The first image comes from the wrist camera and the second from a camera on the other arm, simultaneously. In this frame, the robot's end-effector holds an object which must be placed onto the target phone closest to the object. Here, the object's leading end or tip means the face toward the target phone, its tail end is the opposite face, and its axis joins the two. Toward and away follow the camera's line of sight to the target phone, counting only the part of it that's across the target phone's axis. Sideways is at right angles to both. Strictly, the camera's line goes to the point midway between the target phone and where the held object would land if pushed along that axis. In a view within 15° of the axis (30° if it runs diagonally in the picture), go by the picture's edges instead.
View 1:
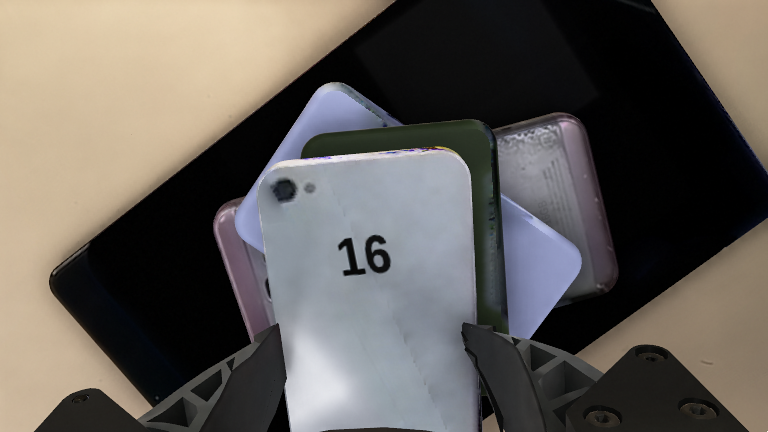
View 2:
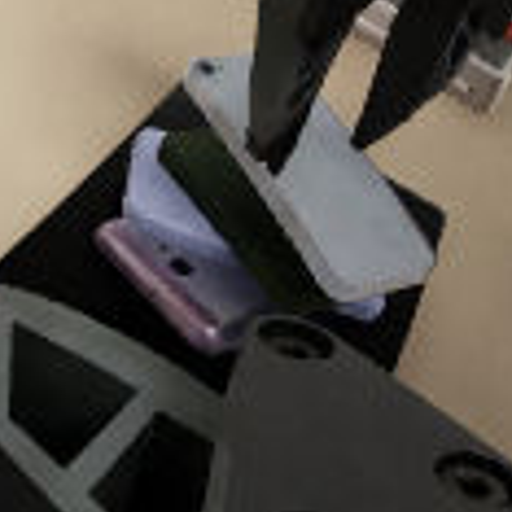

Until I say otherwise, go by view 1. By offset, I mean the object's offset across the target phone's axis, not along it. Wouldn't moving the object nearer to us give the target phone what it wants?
Yes
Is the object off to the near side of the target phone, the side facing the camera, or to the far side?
far
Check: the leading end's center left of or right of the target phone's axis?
left
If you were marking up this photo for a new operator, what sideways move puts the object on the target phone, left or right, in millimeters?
Right, 12 mm
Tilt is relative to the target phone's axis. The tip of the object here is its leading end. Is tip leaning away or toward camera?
toward
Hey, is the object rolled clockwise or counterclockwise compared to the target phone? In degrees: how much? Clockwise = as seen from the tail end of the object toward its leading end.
0°
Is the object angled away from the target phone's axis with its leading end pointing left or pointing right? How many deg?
right, 1°
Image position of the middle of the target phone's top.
(409, 270)
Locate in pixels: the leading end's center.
(378, 334)
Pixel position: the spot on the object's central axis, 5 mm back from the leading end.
(378, 341)
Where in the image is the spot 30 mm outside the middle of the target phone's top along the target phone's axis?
(415, 294)
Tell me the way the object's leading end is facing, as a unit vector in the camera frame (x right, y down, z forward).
[-0.02, -0.27, 0.96]
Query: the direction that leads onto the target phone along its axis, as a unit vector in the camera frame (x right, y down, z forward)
[-0.02, -0.15, 0.99]
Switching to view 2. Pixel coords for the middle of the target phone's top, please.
(280, 200)
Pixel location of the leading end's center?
(305, 173)
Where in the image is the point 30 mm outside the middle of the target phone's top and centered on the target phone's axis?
(312, 132)
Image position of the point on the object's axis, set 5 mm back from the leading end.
(311, 162)
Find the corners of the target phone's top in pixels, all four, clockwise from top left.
(156, 131), (266, 121), (404, 272), (295, 297)
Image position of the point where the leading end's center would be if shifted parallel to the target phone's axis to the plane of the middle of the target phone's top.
(279, 226)
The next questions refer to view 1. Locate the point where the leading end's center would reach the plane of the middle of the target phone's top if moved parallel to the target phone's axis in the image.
(377, 311)
